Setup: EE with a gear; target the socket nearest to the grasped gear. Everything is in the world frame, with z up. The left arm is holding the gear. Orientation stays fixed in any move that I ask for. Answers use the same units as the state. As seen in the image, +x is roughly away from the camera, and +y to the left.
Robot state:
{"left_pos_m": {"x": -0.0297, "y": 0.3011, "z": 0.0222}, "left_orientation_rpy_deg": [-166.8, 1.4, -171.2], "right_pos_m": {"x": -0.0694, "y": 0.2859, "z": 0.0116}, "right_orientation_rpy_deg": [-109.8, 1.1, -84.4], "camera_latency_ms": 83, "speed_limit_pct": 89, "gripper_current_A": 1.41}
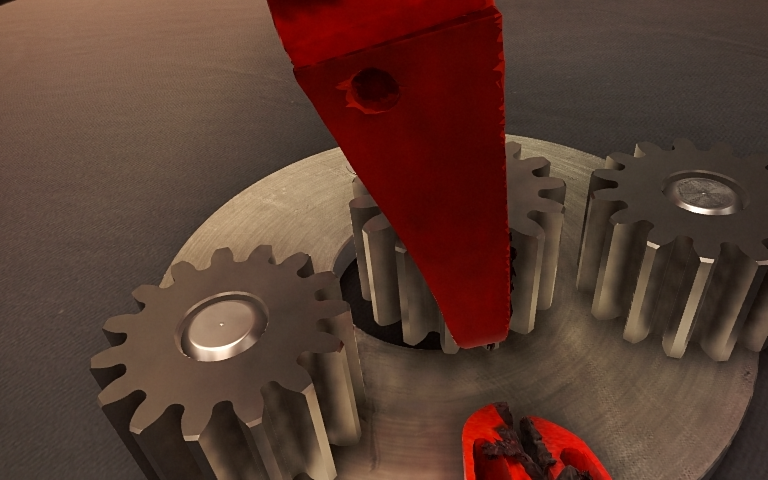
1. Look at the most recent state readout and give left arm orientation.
[-166.8, 1.4, -171.2]
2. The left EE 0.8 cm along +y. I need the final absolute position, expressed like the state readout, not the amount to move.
{"x": -0.0297, "y": 0.3091, "z": 0.0222}
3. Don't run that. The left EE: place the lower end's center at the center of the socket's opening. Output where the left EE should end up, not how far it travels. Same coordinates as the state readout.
{"x": -0.0209, "y": 0.3066, "z": 0.0179}
